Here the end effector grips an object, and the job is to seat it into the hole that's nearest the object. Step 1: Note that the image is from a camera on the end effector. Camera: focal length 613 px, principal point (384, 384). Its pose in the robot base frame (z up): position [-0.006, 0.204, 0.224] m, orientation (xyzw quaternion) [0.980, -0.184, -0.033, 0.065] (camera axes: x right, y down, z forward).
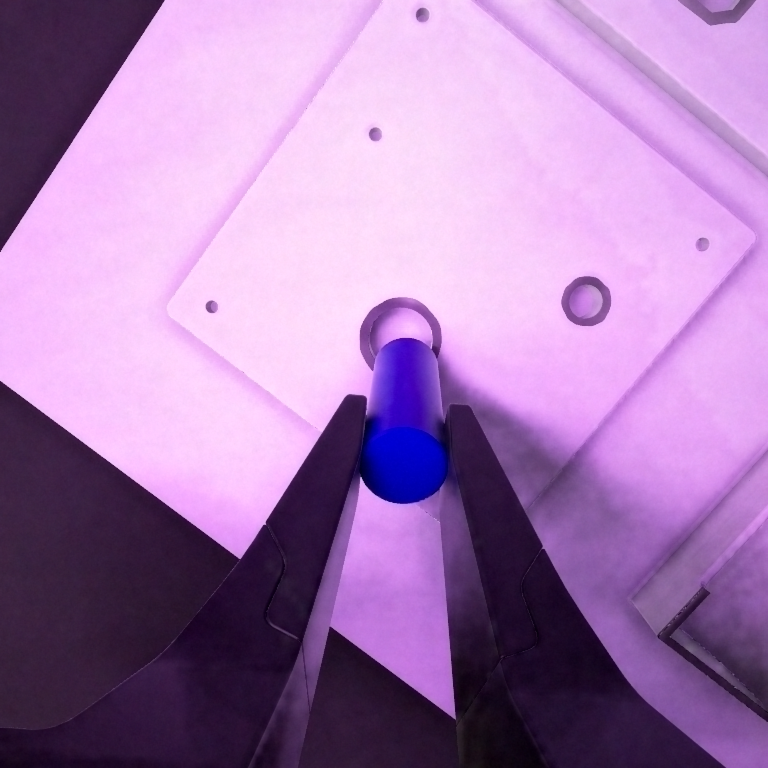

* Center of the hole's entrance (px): (400, 340)
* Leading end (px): (406, 367)
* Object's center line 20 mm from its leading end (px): (405, 399)
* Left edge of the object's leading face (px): (374, 366)
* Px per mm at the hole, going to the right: 3.8
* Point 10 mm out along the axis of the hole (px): (399, 343)
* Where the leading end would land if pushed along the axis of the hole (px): (406, 363)
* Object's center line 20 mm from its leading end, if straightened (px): (405, 377)

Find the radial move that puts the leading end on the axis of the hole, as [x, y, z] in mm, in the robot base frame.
[0.8, 6.4, 0.0]

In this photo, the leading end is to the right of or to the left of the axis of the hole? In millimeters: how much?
Right, 1.6 mm

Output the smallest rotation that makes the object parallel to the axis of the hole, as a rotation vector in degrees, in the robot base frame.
[-14, 6, 0]

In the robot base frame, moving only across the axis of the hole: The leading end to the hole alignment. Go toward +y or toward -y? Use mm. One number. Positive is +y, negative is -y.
6.4

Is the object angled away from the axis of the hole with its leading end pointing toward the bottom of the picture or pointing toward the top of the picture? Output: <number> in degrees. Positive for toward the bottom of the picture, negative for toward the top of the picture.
-15

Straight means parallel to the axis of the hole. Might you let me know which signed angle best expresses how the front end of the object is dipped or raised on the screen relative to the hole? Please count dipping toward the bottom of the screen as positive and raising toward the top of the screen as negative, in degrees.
-15°

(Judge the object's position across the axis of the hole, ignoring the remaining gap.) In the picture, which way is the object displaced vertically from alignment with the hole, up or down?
Down
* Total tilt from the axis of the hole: 15°
